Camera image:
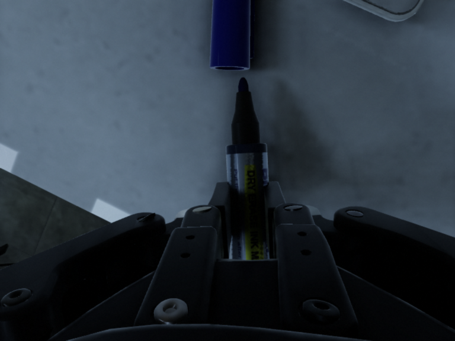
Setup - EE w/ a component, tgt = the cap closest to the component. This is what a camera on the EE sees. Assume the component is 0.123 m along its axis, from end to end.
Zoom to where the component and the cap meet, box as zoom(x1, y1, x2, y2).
zoom(200, 50, 300, 150)
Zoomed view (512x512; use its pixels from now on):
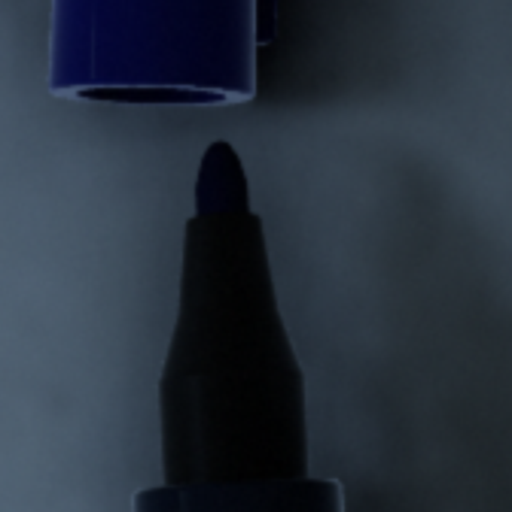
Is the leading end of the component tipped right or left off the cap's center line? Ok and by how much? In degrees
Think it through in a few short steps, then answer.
Leading end at (219, 140)
30 mm back along its center line: (236, 482)
If it were straight, that would be at (207, 481)
The difference has a component of 27.2 px right
At about 11.23 px/mm, that's 27.2 / 11.23 = 2.4 mm
Its back end leans asin(2.4 / 30) = 5° that way, so its leading end points left
=> left, 5 deg
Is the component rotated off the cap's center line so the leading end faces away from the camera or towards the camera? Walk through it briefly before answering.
If it were straight, the component would be seen about 85° from end-on
It's seen about 76° from end-on
Its back end leans 85 - 76 = 9° towards the camera, so its leading end points away from the camera
=> away
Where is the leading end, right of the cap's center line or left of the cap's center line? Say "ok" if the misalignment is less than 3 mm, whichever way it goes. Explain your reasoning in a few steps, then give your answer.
Leading end at (219, 140), cap at (151, 95)
Gap along the axis ≈ 4.2 mm
Pushed straight in, it lands at (220, 90)
Its miss has a component of 69.3 px right
Scale that way ≈ 11.32 px/mm
Offset = 69.3 / 11.32 = 6.1 mm
=> right
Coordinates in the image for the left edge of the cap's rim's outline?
(75, 93)
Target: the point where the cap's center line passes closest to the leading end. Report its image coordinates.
(150, 143)
